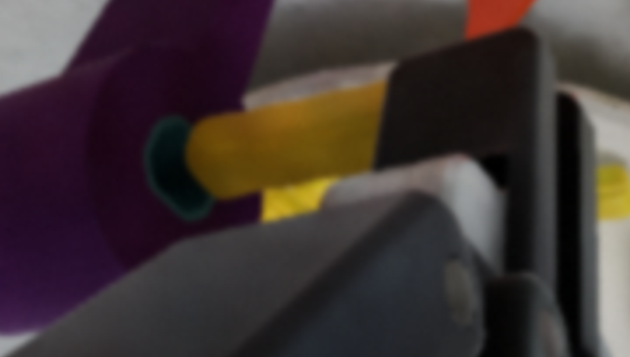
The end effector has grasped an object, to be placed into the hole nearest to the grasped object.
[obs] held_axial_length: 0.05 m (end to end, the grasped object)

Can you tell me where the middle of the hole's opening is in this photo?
(183, 167)

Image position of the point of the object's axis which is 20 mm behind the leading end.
(311, 138)

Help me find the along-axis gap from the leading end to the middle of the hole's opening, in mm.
1

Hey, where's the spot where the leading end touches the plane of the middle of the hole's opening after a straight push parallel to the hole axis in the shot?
(198, 162)

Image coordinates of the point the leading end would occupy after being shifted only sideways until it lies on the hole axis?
(190, 165)

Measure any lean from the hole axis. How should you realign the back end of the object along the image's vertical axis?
Tilt it up

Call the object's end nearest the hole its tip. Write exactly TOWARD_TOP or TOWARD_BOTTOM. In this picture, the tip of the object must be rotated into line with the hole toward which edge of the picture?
TOWARD_BOTTOM

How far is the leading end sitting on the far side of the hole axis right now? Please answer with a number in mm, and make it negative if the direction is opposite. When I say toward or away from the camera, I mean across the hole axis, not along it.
4

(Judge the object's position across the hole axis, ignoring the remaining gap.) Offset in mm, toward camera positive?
-4 mm
